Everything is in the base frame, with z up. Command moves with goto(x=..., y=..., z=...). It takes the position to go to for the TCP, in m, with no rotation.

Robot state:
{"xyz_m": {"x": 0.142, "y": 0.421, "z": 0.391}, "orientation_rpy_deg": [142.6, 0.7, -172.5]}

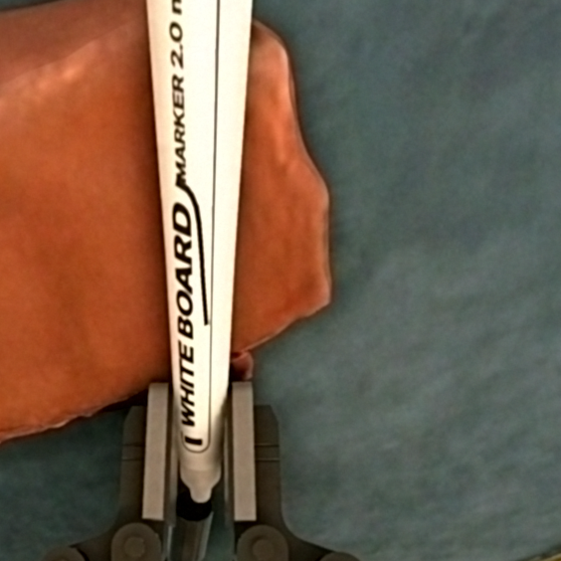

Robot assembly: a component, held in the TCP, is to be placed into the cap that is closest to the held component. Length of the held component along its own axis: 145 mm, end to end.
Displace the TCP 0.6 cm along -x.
goto(x=0.136, y=0.421, z=0.391)
